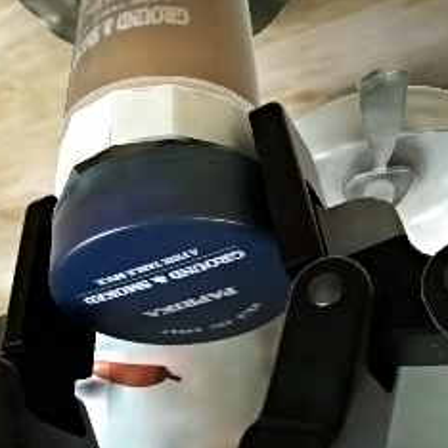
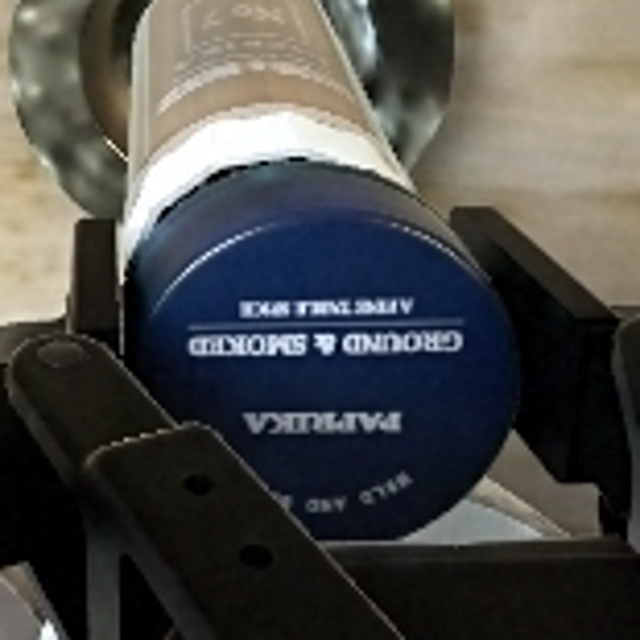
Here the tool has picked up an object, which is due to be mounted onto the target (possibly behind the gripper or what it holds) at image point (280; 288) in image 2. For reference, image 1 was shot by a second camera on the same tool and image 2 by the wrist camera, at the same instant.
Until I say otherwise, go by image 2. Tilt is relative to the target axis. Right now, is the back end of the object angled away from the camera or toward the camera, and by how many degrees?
Toward the camera, 3.3 degrees
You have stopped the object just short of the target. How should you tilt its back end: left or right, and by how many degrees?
Left, 5.0°
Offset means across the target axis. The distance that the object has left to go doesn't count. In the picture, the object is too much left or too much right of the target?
Too much right
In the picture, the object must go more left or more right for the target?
More left
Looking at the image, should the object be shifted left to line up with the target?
Yes
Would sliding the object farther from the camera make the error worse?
Yes
